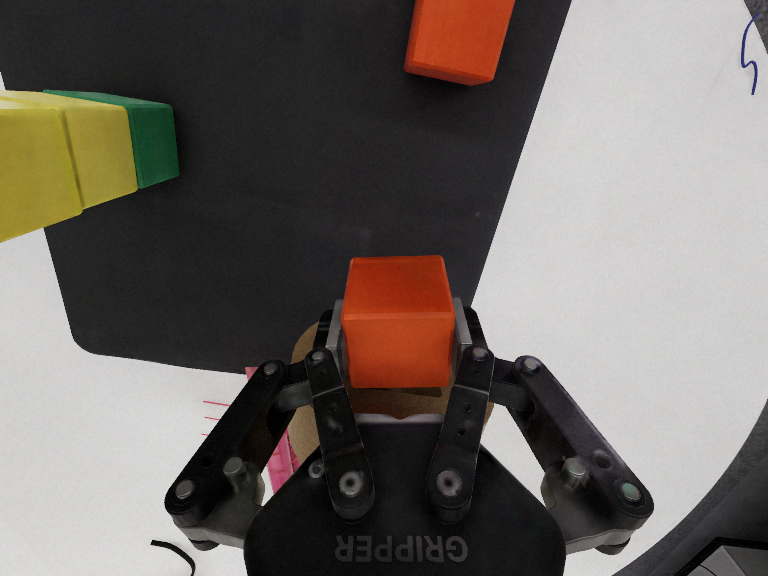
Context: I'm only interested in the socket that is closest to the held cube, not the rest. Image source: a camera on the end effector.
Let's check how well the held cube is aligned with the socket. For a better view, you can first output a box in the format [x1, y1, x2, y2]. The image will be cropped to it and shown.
[310, 240, 530, 460]
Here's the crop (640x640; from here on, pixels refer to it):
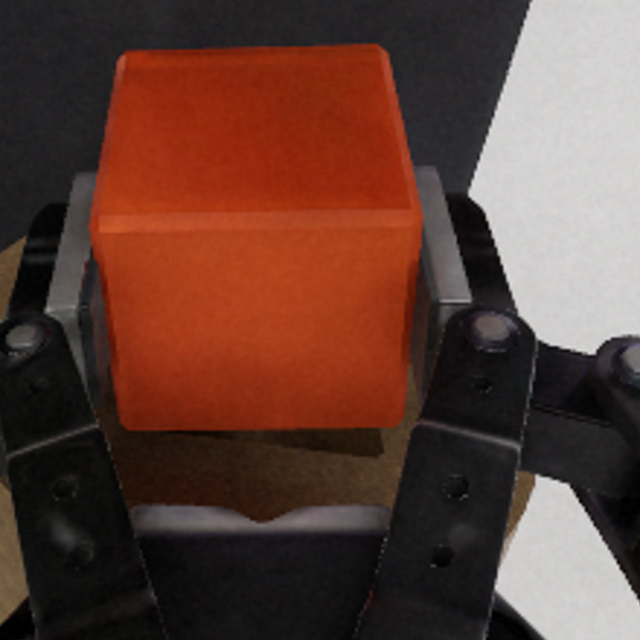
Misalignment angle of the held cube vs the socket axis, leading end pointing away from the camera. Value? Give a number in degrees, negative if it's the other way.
12
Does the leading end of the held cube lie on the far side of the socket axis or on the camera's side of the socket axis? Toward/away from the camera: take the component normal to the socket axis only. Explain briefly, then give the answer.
Leading end at (259, 329), socket at (247, 354)
Gap along the axis ≈ 12.2 mm
Pushed straight in, it lands at (247, 377)
Its miss has a component of 23.1 px towards the camera
Scale that way ≈ 3.12 px/mm
Offset = 23.1 / 3.12 = 7.4 mm
=> camera's side
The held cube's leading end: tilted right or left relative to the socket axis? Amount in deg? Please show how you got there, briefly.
Leading end at (259, 329)
30 mm back along its center line: (255, 212)
If it were straight, that would be at (291, 198)
The difference has a component of 30.6 px left
At about 5.6 px/mm, that's 30.6 / 5.6 = 5.5 mm
Its tail end leans asin(5.5 / 30) = 11° that way, so its leading end points right
=> right, 11°
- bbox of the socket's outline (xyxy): [116, 267, 386, 459]
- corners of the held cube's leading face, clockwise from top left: (142, 246), (372, 241), (402, 432), (121, 435)
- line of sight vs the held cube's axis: 43°
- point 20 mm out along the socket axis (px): (266, 274)
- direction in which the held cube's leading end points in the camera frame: [0.04, 0.80, 0.60]
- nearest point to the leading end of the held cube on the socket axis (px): (259, 306)
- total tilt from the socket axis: 16°
